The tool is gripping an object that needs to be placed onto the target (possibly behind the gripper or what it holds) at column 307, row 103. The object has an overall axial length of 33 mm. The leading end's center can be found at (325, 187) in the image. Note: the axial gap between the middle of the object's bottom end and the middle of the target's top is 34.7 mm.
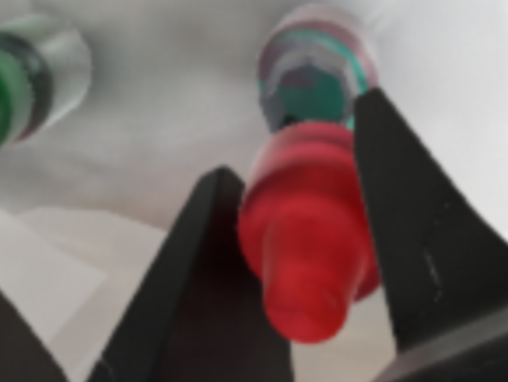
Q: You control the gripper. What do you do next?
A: Tilt the object's back end 9° up in the image, pivoting on its leading end. Move the object 6.2 mm left and 4.7 mm up in the image. Then slide it straight on.

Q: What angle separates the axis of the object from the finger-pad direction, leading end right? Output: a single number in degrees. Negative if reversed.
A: -1

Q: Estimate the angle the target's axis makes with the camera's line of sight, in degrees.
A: 14

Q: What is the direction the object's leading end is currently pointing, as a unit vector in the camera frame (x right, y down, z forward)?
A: [0.10, -0.36, 0.93]

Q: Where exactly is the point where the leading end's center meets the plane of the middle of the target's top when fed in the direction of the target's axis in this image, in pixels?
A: (342, 130)

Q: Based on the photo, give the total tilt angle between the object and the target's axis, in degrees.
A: 9

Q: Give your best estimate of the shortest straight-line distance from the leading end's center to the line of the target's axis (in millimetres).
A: 7.8
